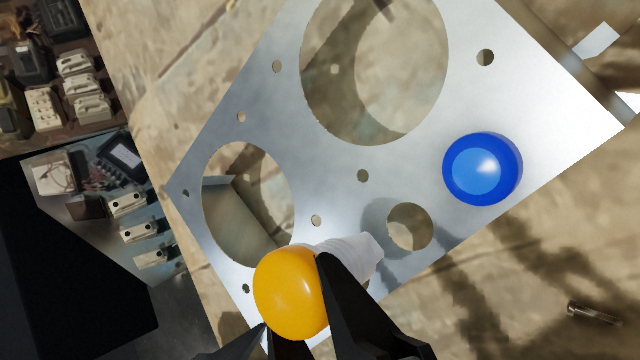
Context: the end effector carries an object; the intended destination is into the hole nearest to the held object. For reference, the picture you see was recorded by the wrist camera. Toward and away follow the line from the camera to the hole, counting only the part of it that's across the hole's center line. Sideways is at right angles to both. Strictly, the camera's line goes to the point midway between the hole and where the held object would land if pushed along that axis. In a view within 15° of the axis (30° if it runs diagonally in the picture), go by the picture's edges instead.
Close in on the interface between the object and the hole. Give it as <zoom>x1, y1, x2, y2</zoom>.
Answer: <zoom>280, 160, 470, 350</zoom>
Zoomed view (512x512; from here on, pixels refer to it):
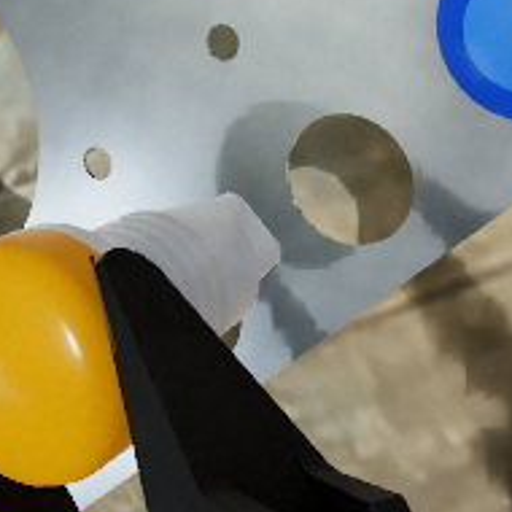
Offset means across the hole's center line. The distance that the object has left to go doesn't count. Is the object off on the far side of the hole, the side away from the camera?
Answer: Yes
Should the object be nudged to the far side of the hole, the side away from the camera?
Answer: No
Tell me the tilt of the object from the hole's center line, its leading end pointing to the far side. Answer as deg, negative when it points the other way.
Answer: -0.4
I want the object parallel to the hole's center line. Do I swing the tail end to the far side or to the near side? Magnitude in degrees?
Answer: 0.4° to the near side
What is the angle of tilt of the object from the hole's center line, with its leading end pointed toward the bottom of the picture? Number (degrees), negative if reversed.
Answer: 1.2
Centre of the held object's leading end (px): (234, 247)
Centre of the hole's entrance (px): (348, 180)
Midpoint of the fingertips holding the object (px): (36, 328)
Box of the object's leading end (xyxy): [180, 186, 291, 306]
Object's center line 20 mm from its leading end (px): (156, 290)
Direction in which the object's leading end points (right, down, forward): [0.58, -0.14, 0.80]
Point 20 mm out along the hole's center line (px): (293, 213)
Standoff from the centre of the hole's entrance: 30 mm
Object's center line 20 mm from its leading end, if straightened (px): (158, 292)
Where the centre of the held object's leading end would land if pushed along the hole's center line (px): (323, 192)
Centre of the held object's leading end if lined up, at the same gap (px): (260, 233)
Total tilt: 1.2°
